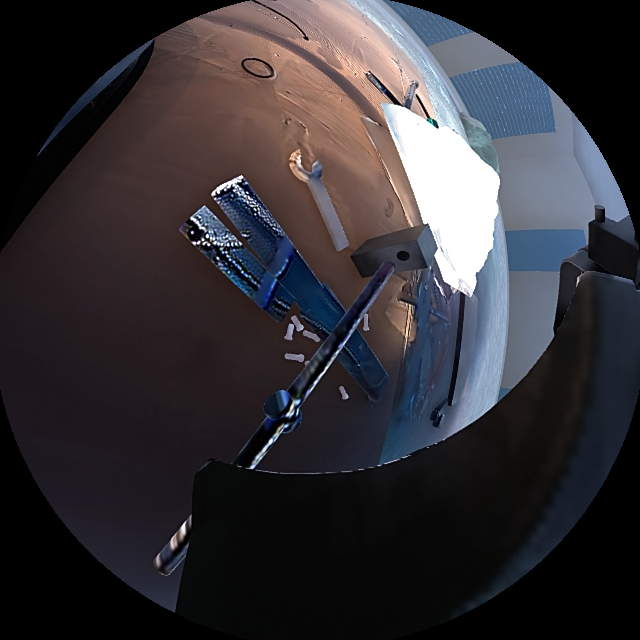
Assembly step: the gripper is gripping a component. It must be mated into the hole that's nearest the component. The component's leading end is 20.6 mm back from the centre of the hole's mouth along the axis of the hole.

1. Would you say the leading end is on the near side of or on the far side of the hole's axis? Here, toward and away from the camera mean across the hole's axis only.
near side
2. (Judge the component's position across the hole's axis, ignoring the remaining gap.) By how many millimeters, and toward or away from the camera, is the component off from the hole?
2.8 mm toward the camera.
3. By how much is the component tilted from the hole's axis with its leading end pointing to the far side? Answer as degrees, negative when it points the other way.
3
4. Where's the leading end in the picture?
[388, 265]
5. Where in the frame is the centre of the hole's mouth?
[403, 255]
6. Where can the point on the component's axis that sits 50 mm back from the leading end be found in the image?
[350, 322]
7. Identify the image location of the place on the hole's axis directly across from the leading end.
[391, 272]
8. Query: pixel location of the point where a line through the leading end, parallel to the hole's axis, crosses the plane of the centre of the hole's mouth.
[400, 249]
